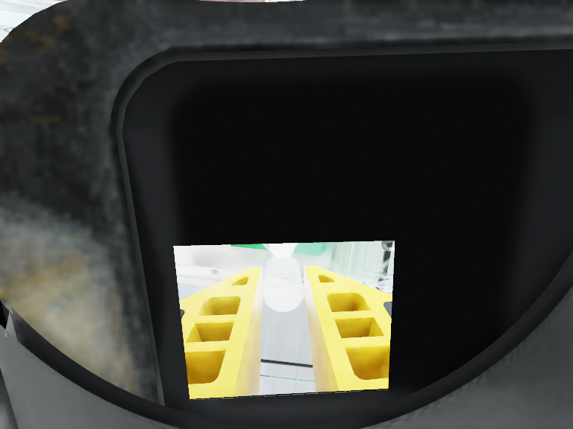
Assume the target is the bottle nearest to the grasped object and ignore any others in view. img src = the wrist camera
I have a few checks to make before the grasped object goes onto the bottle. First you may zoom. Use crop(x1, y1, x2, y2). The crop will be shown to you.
crop(220, 190, 330, 300)
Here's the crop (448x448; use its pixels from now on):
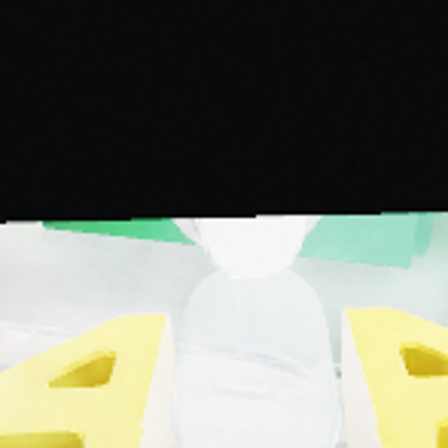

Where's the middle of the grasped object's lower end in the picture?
[253, 331]

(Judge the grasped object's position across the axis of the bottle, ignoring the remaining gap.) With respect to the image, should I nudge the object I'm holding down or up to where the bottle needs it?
up

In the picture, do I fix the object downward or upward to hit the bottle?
Fix it upward in the picture.

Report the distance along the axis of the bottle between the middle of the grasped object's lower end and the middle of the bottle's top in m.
Unclear when looking along the axis: about 0.0110 to 0.0270 m. A look from the side would settle it.

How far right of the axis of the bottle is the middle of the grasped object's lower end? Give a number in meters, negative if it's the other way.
0.0000

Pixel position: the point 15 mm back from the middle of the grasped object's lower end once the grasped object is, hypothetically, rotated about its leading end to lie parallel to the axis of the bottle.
[255, 376]

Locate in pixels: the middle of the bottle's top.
[252, 233]

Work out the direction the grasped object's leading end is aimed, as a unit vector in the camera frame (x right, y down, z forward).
[-0.02, -0.16, 0.99]

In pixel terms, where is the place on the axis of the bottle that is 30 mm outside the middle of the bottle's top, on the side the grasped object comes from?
[254, 301]

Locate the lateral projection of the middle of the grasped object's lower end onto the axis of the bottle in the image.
[253, 263]
